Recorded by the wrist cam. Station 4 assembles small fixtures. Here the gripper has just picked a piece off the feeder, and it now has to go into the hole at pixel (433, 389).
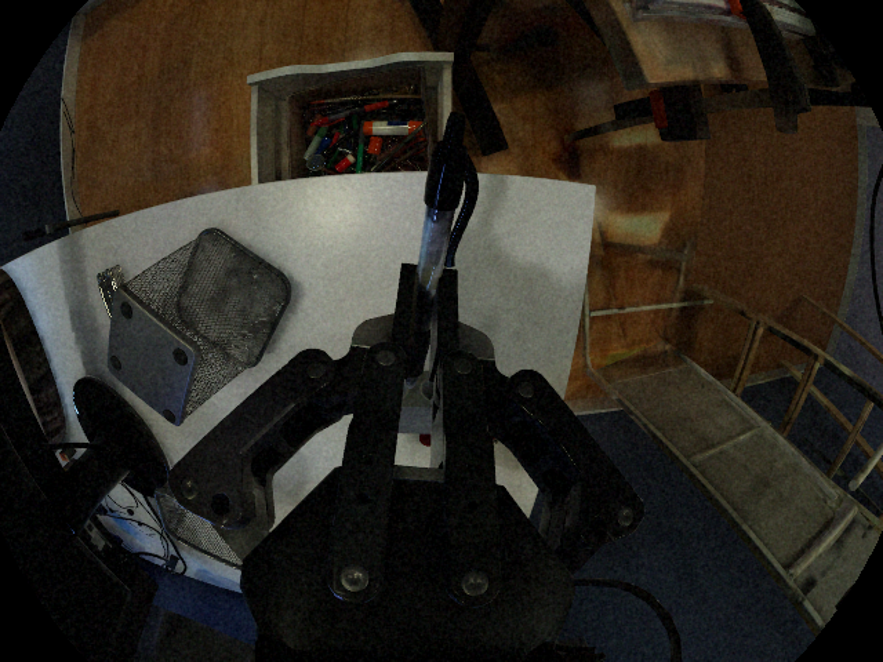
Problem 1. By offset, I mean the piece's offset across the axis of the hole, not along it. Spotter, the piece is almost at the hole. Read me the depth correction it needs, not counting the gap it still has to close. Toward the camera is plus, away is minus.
-4.0 mm

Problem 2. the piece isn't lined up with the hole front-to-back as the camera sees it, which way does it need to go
back, away from the camera

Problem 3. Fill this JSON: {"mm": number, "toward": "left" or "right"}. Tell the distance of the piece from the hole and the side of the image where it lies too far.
{"mm": 13.8, "toward": "left"}
